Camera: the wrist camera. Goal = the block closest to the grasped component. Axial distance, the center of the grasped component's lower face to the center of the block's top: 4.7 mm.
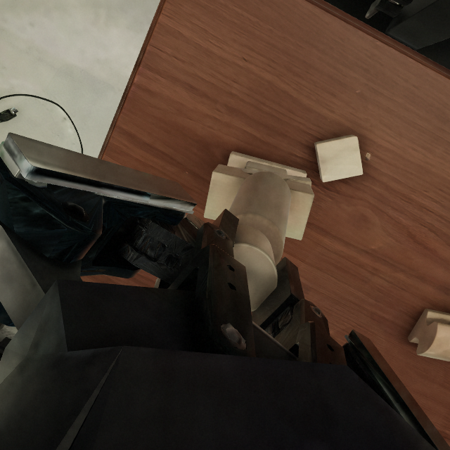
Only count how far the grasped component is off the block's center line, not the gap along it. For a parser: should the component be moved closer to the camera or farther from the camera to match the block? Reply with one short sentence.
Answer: It should be moved closer to the camera.

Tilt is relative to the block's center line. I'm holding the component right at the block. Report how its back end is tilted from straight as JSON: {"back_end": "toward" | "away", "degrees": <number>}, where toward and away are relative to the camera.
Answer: {"back_end": "toward", "degrees": 4}

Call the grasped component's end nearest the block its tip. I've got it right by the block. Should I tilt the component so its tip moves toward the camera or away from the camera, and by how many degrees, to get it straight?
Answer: Tip toward the camera, 4°
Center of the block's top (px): (249, 247)
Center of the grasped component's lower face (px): (240, 255)
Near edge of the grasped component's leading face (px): (246, 224)
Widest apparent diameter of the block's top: 68 px
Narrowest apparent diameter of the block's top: 64 px
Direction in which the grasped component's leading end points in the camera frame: [0.05, -0.23, 0.97]
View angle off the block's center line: 20°
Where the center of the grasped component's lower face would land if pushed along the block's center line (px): (241, 251)
